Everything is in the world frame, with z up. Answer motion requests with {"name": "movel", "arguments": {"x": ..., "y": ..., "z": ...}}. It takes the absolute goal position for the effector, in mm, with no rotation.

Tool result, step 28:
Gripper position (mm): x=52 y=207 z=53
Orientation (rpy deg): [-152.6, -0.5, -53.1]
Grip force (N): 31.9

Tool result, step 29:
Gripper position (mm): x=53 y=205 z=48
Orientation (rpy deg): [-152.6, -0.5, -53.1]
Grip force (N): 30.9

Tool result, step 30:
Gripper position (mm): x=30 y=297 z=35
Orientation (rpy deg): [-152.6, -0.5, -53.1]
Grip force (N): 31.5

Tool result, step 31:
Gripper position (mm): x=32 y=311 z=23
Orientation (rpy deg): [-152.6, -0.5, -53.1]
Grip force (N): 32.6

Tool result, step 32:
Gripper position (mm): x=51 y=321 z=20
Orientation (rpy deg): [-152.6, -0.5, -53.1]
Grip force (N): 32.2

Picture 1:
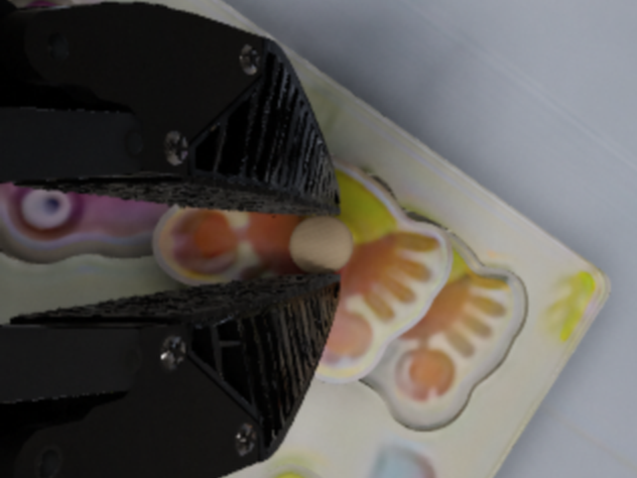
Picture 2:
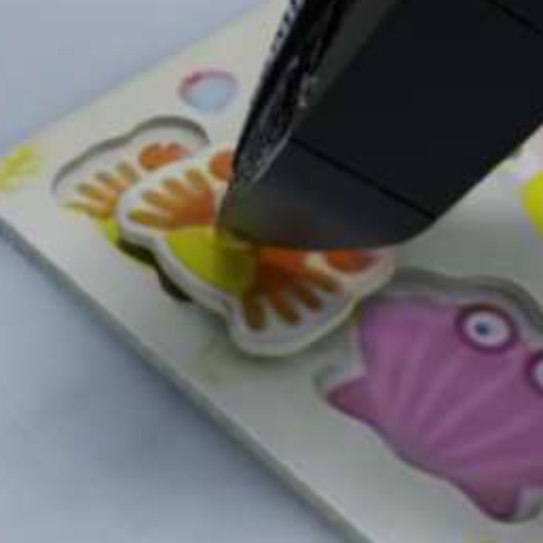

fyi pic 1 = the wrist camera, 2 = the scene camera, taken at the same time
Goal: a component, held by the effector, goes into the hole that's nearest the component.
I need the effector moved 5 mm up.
{"name": "movel", "arguments": {"x": 51, "y": 321, "z": 25}}
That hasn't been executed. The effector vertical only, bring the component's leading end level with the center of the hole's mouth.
{"name": "movel", "arguments": {"x": 51, "y": 321, "z": 17}}
